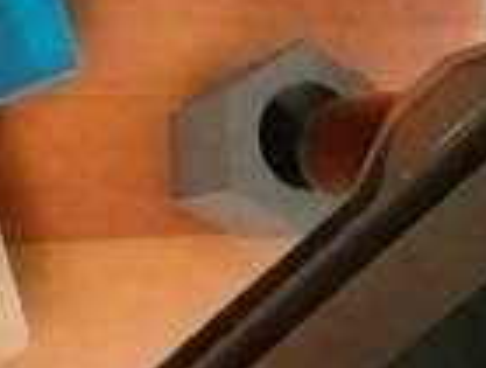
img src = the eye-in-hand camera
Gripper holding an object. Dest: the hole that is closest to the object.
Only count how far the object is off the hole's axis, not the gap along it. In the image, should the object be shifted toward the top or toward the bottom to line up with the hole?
Toward the top
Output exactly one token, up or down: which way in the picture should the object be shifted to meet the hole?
up
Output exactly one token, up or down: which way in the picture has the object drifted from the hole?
down
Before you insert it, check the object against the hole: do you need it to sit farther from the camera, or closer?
Closer
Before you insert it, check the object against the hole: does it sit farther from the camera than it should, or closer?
Farther
